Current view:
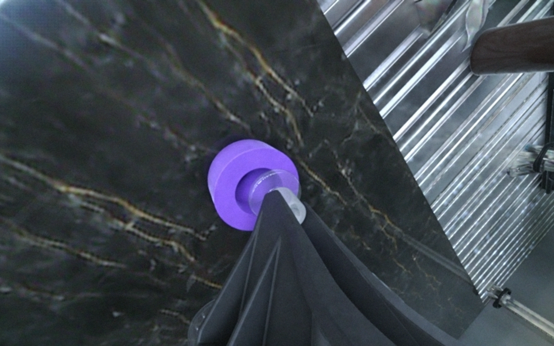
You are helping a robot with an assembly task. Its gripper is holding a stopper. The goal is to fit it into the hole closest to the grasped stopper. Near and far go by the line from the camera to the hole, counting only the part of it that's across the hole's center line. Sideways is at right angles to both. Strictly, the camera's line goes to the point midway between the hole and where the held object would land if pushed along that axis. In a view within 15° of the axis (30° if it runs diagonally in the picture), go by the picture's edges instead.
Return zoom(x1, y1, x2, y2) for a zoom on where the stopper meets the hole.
zoom(190, 110, 320, 240)
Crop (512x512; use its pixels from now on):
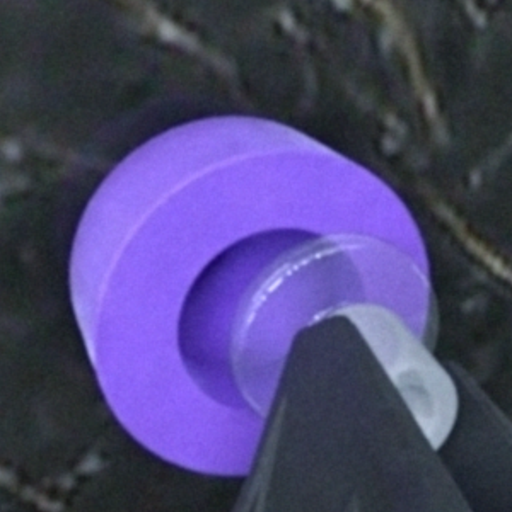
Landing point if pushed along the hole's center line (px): [296, 295]
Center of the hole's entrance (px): [275, 322]
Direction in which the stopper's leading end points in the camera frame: [-0.36, -0.35, 0.86]
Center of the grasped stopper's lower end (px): [330, 330]
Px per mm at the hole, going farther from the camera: 4.4
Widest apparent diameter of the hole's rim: 201 px
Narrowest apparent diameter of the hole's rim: 170 px
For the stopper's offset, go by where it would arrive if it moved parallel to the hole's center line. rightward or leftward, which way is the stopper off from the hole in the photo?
rightward
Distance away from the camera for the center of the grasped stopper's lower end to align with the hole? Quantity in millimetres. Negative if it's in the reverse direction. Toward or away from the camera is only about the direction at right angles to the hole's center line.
1.5
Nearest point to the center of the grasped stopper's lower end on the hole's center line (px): [307, 359]
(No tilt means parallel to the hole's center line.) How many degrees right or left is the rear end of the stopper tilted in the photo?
3.1° left.
